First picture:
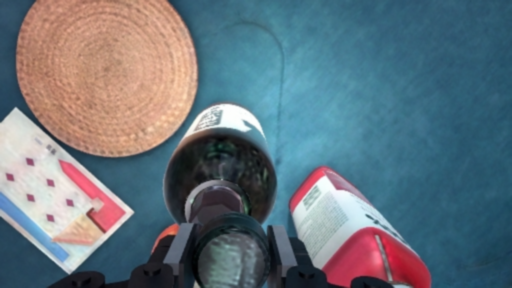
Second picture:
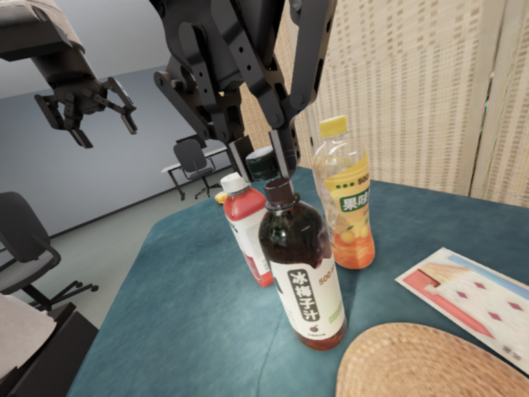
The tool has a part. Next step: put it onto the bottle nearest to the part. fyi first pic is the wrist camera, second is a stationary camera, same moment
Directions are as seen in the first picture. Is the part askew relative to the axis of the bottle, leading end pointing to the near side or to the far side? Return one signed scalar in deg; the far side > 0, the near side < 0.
+7

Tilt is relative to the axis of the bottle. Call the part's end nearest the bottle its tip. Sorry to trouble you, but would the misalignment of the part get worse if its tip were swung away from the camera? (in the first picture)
Yes

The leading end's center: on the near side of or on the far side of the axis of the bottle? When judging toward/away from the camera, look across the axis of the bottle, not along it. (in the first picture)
far side

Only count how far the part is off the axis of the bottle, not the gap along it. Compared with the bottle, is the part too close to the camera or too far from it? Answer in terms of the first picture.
Too far
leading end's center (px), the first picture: (232, 245)
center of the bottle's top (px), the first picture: (216, 226)
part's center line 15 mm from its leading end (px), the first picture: (231, 261)
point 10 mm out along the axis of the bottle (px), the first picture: (214, 237)
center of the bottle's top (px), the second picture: (276, 182)
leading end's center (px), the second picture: (268, 172)
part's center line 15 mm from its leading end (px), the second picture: (262, 156)
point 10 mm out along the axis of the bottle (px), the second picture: (273, 171)
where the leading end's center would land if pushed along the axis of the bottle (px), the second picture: (271, 181)
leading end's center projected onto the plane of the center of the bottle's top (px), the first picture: (232, 236)
